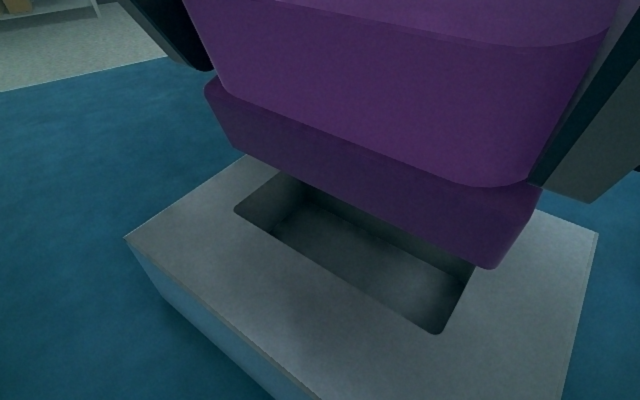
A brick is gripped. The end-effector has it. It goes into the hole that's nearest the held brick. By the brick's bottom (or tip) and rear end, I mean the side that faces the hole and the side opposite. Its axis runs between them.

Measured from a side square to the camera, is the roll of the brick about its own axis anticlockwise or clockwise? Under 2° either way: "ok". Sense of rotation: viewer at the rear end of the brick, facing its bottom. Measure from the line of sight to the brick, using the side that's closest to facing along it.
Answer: Clockwise
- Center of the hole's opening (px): [353, 223]
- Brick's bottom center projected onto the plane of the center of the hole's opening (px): [365, 231]
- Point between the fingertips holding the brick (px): [357, 64]
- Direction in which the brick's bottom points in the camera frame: [0.16, 0.55, 0.82]
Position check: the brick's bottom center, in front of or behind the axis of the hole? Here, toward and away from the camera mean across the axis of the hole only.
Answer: In front
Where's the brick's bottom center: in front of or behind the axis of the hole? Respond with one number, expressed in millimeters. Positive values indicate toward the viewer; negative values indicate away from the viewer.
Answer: 2.5
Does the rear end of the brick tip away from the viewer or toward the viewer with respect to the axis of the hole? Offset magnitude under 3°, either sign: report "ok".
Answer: Toward
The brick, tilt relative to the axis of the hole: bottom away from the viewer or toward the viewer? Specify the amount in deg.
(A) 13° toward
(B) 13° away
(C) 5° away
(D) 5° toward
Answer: B
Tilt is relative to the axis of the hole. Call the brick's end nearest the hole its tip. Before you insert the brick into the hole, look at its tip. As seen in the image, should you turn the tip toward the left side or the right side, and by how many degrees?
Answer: The left side, 6 degrees
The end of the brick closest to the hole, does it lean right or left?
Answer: It leans right.
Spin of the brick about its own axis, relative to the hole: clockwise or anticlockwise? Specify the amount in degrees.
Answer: Anticlockwise, 1°
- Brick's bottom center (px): [373, 146]
